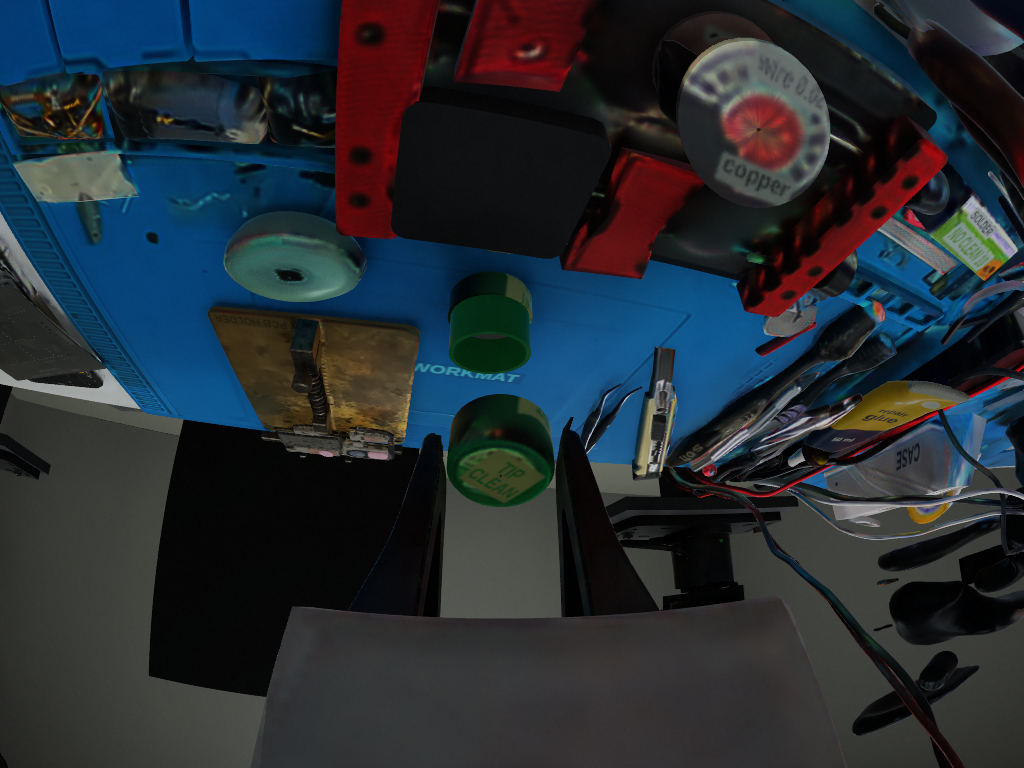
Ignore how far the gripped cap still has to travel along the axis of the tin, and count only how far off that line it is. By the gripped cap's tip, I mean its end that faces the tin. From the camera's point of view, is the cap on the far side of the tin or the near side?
The far side

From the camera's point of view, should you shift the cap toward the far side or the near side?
The near side

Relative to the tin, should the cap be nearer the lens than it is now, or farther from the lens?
Nearer

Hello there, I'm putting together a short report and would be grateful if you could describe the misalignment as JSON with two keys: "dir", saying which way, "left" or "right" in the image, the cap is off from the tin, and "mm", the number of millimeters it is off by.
{"dir": "right", "mm": 3.3}

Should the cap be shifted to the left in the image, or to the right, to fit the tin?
It should be shifted to the left.

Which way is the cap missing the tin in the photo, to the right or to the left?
It's missing it to the right.

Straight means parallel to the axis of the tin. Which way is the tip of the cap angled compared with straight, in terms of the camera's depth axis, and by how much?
Away from the camera, 27°

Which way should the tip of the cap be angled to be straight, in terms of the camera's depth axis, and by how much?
Toward the camera, 27°
